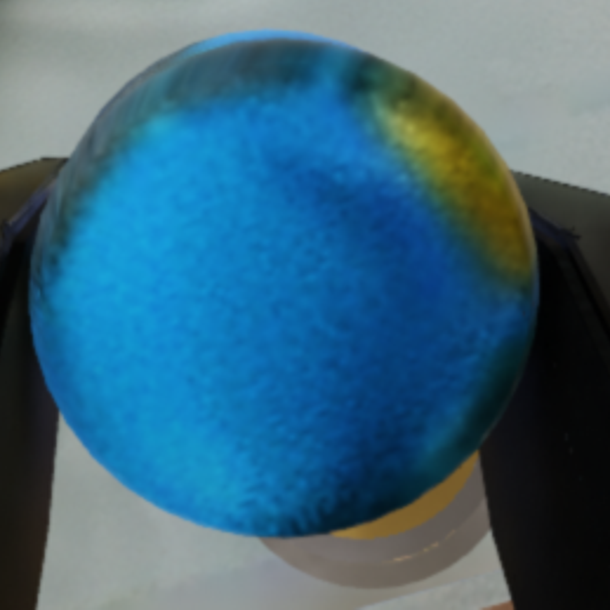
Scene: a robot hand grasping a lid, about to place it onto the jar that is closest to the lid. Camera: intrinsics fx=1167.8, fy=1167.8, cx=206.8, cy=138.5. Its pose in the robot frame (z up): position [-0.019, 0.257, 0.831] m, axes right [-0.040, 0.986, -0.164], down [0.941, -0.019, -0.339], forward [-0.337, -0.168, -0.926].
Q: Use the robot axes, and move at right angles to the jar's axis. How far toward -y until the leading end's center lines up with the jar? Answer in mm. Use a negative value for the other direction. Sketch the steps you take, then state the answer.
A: Move to the right ≈ 5.7 mm, along [-0.04, 1.00, 0.00]
Move toward the bottom of the picture ≈ 10.5 mm, along [1.00, 0.04, 0.00]
y: 5.7 × 1.0 + 10.5 × 0.04 = 6.1 mm
Final answer: -6.1

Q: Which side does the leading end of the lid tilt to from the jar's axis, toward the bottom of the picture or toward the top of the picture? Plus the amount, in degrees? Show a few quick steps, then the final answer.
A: Leading end at x=267, y=240
10 mm back along its center line: x=276, y=271
If it were straight, that would be at x=250, y=203
The difference has a component of 63.8 px toward the bottom of the picture
At about 13.66 px/mm, that's 63.8 / 13.66 = 4.7 mm
Its tail end leans asin(4.7 / 10) = 28° that way, so its leading end points toward the top of the picture
Final answer: 28° up

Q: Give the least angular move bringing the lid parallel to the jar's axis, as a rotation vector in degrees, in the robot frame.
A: [11, -28, 0]

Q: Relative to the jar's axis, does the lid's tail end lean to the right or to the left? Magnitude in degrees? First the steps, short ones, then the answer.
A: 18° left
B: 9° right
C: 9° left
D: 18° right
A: Leading end at x=267, y=240
10 mm back along its center line: x=276, y=271
If it were straight, that would be at x=250, y=203
The difference has a component of 23.1 px to the right
At about 14.04 px/mm, that's 23.1 / 14.04 = 1.6 mm
Its tail end leans asin(1.6 / 10) = 9° that way, so its leading end points to the left
Final answer: B

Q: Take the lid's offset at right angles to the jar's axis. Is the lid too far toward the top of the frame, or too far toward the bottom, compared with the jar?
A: Too far toward the top

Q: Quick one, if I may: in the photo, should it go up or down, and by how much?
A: Down, 10.5 mm

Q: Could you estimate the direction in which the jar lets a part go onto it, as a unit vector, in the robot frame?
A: [0.00, 0.00, -1.00]

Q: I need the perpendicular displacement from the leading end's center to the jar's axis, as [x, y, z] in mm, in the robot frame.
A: [10.2, 6.1, 0.0]
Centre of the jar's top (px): x=356, y=406
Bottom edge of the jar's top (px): x=363, y=564
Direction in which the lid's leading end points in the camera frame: [-0.02, -0.13, 0.99]
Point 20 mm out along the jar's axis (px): x=344, y=372
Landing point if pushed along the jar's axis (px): x=292, y=295
